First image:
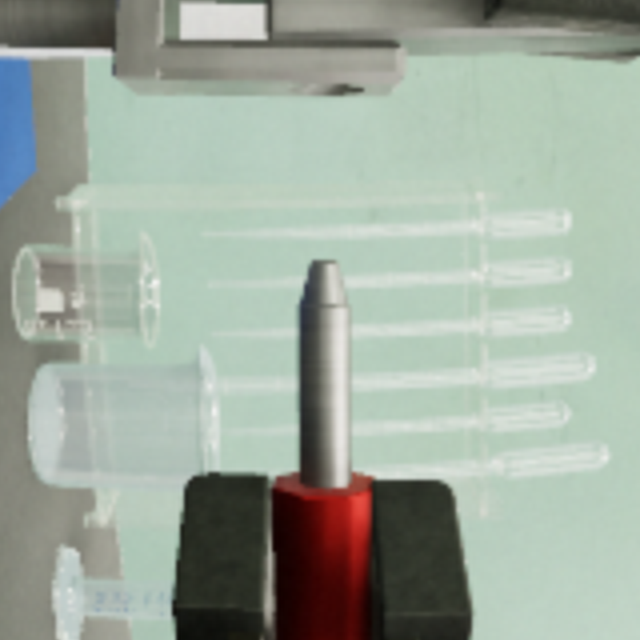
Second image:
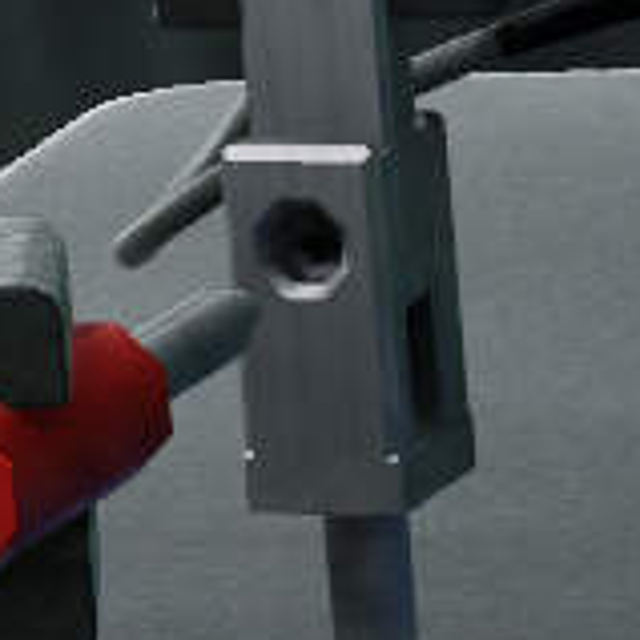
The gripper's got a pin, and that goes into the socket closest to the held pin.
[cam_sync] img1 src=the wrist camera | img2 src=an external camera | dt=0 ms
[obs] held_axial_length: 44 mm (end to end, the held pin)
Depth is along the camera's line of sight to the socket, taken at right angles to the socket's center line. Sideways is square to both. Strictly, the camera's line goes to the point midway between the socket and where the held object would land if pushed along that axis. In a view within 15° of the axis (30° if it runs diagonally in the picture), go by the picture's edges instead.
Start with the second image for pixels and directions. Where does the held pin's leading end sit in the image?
(243, 310)
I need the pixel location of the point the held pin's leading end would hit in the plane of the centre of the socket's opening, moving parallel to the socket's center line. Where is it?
(344, 251)
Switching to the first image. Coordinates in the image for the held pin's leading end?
(324, 260)
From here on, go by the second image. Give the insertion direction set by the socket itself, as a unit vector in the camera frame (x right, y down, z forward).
[0.46, -0.30, 0.83]
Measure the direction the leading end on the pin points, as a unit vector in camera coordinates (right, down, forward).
[0.44, -0.31, 0.84]
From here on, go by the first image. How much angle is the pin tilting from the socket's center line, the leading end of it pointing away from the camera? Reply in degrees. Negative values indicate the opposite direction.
-1
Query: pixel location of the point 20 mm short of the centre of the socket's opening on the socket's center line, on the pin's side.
(327, 305)
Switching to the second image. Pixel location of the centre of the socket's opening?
(302, 248)
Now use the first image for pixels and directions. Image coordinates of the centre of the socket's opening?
(326, 88)
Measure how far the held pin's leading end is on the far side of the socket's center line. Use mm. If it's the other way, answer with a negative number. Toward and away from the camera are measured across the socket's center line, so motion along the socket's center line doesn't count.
+3.2
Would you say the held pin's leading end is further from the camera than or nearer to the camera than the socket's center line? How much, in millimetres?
further, 3.2 mm
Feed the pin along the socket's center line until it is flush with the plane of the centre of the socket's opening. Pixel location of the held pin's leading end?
(324, 93)
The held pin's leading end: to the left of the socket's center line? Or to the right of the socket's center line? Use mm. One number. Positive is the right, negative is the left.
-0.2
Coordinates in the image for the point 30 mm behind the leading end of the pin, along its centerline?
(326, 560)
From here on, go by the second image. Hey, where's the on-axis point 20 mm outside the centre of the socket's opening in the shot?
(172, 321)
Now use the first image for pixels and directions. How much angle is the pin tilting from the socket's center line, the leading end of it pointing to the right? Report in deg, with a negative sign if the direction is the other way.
0
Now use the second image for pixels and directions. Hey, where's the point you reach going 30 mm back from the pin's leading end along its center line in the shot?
(42, 434)
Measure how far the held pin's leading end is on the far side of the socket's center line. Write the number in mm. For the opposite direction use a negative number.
-2.7
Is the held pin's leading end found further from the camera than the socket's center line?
no
